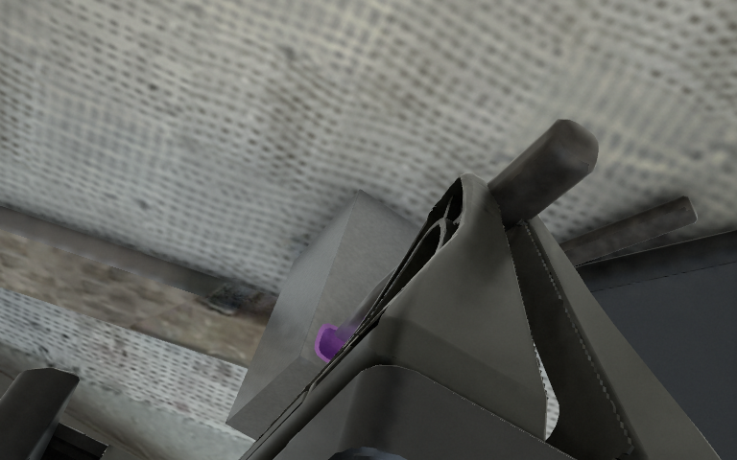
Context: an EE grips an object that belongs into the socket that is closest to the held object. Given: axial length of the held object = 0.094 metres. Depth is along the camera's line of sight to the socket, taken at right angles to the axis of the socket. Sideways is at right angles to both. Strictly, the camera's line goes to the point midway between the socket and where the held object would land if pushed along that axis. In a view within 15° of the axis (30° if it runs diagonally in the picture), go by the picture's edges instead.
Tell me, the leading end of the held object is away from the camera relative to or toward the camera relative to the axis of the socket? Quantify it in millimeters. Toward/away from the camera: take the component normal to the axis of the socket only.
away, 2.0 mm
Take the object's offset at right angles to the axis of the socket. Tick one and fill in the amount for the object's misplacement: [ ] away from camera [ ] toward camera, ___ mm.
Away from camera, 2.0 mm
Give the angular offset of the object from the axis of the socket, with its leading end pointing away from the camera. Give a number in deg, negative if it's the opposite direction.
11
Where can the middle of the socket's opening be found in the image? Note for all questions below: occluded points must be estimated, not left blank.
[336, 347]
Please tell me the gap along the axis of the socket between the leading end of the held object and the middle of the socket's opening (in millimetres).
2.6 mm
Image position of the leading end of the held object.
[345, 338]
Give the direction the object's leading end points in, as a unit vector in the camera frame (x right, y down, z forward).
[-0.43, 0.46, 0.78]
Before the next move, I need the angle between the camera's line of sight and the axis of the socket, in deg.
42 deg
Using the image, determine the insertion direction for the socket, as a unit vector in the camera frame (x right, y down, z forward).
[-0.54, 0.55, 0.64]
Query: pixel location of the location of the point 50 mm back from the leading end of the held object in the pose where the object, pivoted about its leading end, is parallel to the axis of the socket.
[463, 235]
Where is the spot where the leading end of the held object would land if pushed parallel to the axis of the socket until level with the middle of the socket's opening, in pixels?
[340, 342]
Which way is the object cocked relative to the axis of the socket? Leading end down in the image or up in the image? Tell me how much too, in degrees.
0 deg
